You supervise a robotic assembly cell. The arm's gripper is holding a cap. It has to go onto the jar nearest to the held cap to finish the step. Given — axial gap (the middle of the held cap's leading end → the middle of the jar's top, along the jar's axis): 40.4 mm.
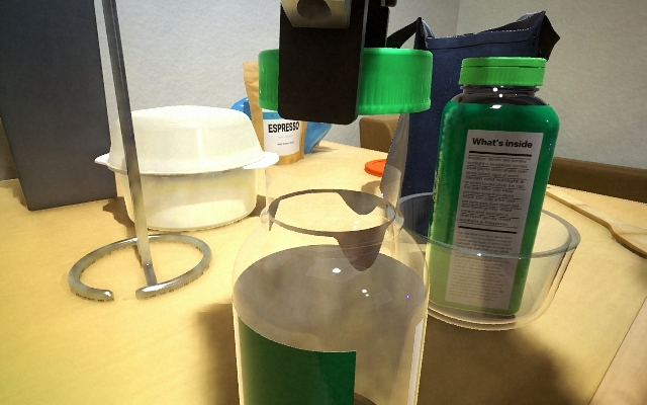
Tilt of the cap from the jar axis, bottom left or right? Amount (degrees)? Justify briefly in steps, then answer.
Bottom at [343, 105]
10 mm back along its center line: [344, 75]
If it were straight, that would be at [344, 75]
The difference has a component of 0.2 px left
At about 2.88 px/mm, that's 0.2 / 2.88 = 0.1 mm
Its upper end leans asin(0.1 / 10) = 1° that way, so its bottom points right
Answer: right, 1°

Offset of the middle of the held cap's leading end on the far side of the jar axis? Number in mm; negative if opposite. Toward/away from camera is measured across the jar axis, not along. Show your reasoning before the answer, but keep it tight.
Bottom at [343, 105], jar at [331, 212]
Gap along the axis ≈ 40.4 mm
Pushed straight on, it lands at [340, 212]
Its miss has a component of 0.2 px away from the camera
Scale that way ≈ 0.88 px/mm
Offset = 0.2 / 0.88 = 0.2 mm
Answer: 0.2

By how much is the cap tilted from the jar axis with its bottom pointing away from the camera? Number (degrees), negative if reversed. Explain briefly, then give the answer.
If it were straight, the cap would be seen about 86° from end-on
It's seen about 85° from end-on
Its upper end leans 86 - 85 = 1° toward the camera, so its bottom points away from the camera
Answer: 1

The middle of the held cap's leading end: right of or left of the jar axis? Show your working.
Bottom at [343, 105], jar at [331, 212]
Gap along the axis ≈ 40.4 mm
Pushed straight on, it lands at [340, 212]
Its miss has a component of 8.3 px right
Scale that way ≈ 2.56 px/mm
Offset = 8.3 / 2.56 = 3.2 mm
Answer: right
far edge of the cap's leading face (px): [342, 99]
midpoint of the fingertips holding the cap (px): [338, 122]
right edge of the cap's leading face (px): [427, 106]
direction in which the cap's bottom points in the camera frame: [-0.01, 0.94, 0.34]
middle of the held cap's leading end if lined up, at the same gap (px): [334, 105]
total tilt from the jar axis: 1°
